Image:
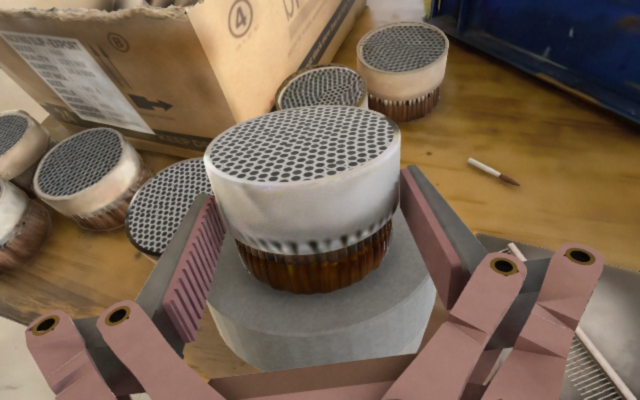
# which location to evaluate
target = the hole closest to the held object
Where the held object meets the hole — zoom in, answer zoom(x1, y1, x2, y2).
zoom(180, 90, 490, 400)
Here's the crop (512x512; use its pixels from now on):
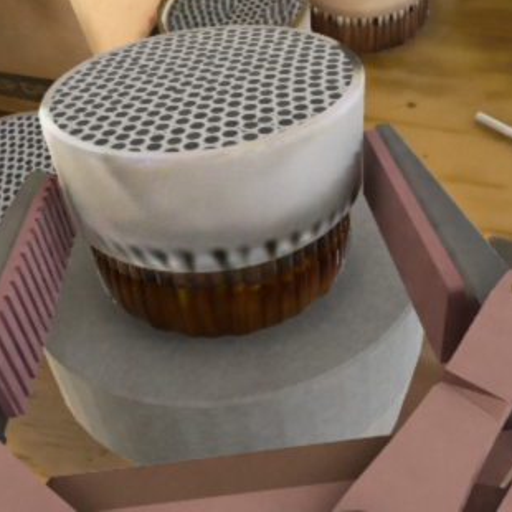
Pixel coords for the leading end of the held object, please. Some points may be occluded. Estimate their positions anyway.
(224, 246)
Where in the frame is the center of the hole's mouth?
(223, 236)
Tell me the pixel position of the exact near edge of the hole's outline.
(239, 330)
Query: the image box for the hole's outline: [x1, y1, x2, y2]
[98, 170, 351, 331]
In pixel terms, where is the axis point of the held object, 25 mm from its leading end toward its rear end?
(214, 179)
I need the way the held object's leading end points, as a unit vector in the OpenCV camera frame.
[0.11, 0.83, 0.54]
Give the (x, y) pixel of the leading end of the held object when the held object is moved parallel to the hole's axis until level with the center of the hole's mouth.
(225, 252)
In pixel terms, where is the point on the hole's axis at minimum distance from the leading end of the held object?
(222, 230)
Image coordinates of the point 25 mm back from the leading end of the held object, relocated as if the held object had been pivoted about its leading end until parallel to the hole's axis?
(213, 178)
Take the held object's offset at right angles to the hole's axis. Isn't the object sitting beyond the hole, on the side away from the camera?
No
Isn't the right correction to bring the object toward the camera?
No
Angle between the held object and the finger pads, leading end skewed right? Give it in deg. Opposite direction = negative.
-1
